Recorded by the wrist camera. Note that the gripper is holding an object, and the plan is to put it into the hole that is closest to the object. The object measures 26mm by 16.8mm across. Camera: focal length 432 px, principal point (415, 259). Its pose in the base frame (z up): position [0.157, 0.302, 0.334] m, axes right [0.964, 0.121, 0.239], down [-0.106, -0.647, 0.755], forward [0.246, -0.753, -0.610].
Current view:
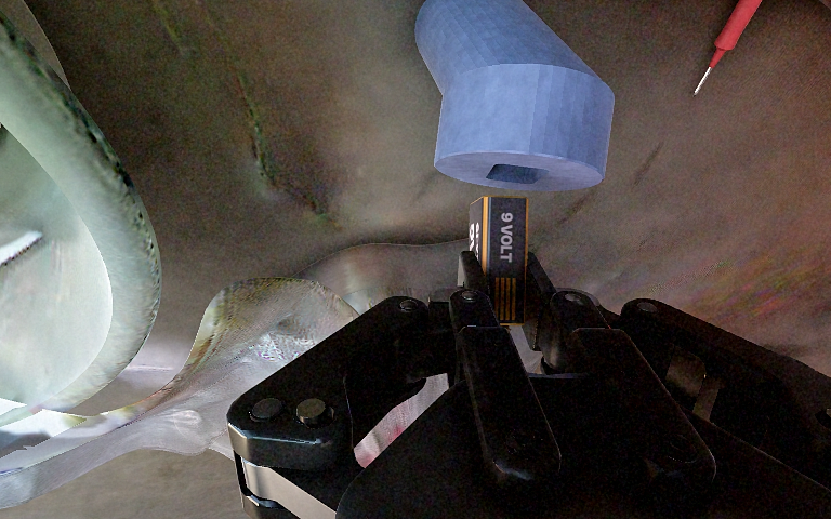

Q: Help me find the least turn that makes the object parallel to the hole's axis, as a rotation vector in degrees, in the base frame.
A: [2, -4, -3]
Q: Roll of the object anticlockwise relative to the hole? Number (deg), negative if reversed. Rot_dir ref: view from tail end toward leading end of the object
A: -7
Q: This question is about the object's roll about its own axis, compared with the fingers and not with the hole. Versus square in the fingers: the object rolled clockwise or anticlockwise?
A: Clockwise
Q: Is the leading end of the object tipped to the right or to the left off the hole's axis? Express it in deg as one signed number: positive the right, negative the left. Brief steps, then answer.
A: Leading end at (497, 200)
30 mm back along its center line: (495, 280)
If it were straight, that would be at (487, 279)
The difference has a component of 8.5 px to the right
At about 2.71 px/mm, that's 8.5 / 2.71 = 3.1 mm
Its tail end leans asin(3.1 / 30) = 6° that way, so its leading end points to the left
Answer: -6
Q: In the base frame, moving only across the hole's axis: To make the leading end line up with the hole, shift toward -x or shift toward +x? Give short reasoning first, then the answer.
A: Move to the right ≈ 5.2 mm, along [0.88, 0.17, 0.44]
Move further from the camera ≈ -4.1 mm, along [0.41, -0.73, -0.54]
x: 5.2 × 0.88 + -4.1 × 0.41 = 2.9 mm
Answer: +x
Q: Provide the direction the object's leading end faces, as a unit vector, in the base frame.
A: [0.13, 0.64, -0.75]
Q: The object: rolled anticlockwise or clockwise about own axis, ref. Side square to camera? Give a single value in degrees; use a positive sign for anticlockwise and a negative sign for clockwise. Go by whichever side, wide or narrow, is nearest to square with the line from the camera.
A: -15
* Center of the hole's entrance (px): (515, 174)
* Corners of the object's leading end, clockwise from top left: (468, 204), (483, 194), (531, 196), (508, 206)
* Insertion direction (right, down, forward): [0.13, -0.99, 0.00]
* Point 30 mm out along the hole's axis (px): (504, 256)
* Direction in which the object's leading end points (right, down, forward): [0.03, -1.00, 0.01]
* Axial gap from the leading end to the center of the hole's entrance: 9.4 mm
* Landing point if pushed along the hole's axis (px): (500, 175)
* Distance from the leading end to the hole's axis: 6.7 mm
